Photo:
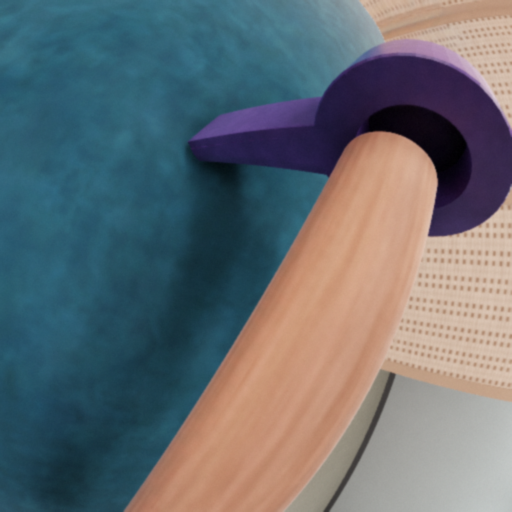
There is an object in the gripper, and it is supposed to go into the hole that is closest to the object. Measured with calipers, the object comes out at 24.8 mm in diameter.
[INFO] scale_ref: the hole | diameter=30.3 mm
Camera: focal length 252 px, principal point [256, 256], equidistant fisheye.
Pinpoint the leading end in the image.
[390, 168]
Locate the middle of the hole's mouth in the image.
[411, 163]
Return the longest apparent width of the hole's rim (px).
122 px
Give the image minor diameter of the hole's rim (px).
99 px
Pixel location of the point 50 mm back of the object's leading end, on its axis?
[301, 367]
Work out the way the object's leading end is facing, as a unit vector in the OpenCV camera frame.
[0.51, -0.82, 0.26]
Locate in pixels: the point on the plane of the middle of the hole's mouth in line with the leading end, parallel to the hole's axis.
[391, 166]
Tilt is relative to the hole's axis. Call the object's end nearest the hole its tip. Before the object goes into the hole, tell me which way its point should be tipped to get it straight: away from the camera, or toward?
Away
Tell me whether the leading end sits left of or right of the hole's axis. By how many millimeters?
left, 4.9 mm
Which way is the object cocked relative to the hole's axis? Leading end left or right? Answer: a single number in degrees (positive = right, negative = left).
1
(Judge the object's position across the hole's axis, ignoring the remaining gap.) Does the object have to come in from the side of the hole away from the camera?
Yes
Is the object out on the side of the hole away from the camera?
Yes
